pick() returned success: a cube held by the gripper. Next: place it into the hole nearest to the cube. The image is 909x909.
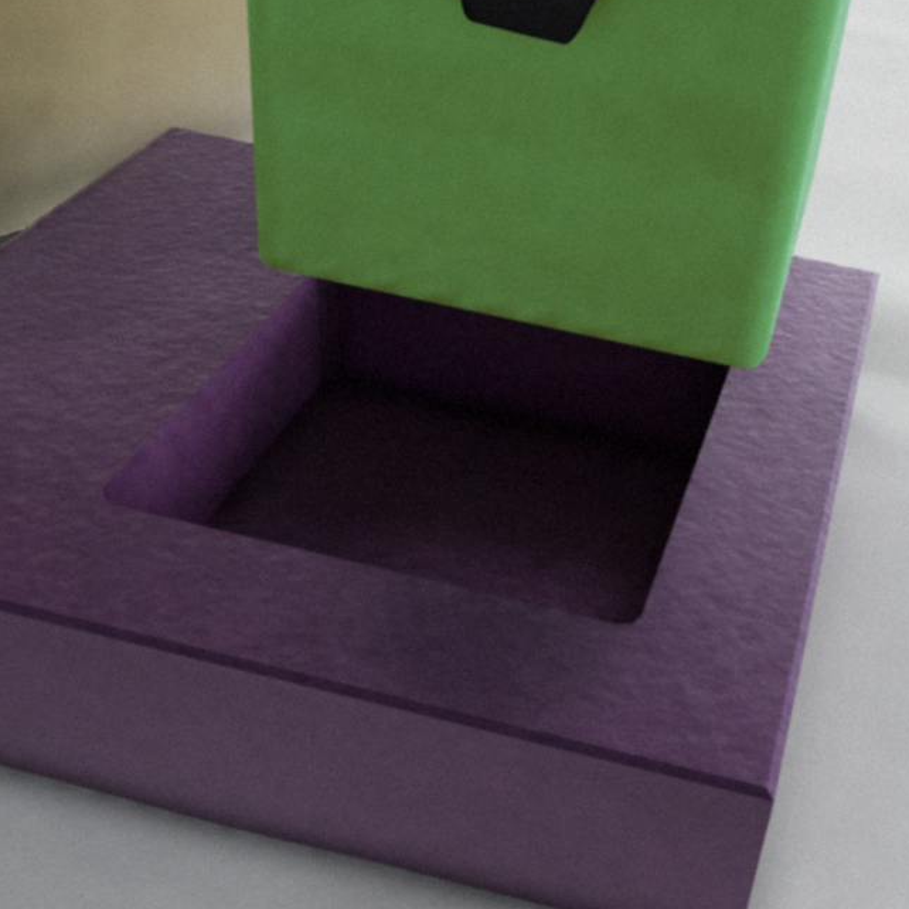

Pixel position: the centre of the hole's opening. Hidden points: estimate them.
[454, 415]
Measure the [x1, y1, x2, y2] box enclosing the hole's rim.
[91, 261, 736, 628]
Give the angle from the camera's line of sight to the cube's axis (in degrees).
65°
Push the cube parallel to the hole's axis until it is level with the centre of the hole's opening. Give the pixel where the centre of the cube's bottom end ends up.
[557, 331]
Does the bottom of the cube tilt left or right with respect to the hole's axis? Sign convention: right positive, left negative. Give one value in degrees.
-1
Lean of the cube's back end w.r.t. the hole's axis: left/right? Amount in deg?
right, 1°
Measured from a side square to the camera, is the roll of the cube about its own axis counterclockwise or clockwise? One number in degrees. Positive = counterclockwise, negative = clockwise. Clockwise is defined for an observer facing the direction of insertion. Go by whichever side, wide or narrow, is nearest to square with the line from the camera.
-11
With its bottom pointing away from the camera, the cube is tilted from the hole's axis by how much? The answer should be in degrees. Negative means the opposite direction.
-1
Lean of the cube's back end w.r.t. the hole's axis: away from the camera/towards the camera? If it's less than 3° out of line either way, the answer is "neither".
neither
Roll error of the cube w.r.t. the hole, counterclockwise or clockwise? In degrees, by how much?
counterclockwise, 2°
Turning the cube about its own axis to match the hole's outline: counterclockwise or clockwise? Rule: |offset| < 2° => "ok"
ok
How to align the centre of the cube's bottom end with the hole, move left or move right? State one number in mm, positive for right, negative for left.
-13
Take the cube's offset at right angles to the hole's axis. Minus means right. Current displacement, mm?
-13 mm
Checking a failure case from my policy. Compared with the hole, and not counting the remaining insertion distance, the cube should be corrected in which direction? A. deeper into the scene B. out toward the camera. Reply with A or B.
B
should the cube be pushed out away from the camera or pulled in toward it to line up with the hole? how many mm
pulled in toward the camera, 23 mm
